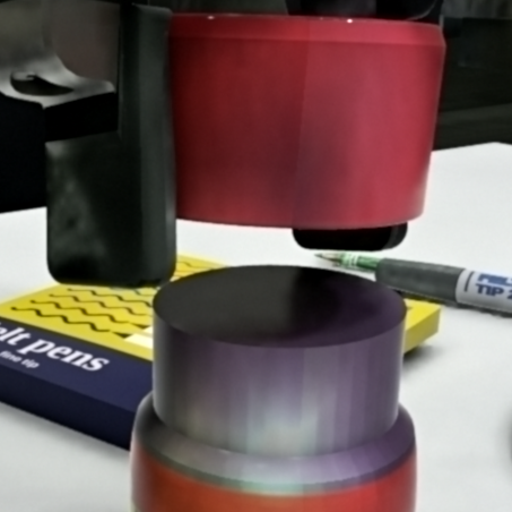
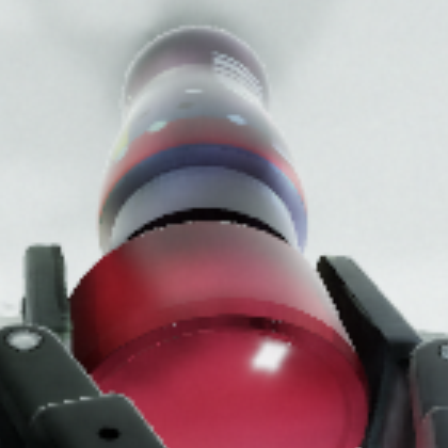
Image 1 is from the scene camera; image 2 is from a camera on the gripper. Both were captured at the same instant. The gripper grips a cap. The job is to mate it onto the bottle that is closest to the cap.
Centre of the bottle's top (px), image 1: [278, 300]
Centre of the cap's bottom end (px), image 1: [259, 201]
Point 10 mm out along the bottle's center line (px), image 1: [280, 241]
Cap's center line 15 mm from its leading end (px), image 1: [267, 104]
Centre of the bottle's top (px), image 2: [204, 293]
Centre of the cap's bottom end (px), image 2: [192, 333]
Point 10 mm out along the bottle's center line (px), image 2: [206, 322]
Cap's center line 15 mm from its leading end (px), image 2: [202, 385]
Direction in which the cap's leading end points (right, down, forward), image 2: [0.04, -0.50, 0.87]
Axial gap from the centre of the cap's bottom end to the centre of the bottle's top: 16.7 mm
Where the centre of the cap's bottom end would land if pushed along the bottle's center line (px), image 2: [190, 284]
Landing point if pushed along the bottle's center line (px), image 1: [255, 301]

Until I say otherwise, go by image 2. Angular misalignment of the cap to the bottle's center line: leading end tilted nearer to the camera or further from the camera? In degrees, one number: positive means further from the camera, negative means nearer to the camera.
1

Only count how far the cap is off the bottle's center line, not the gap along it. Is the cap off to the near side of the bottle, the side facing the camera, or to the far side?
near

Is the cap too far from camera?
No

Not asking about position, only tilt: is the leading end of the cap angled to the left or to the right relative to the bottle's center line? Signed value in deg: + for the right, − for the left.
-6

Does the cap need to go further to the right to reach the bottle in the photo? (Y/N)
Y

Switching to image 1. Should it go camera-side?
No.

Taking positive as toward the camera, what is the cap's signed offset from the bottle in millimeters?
+1.0 mm
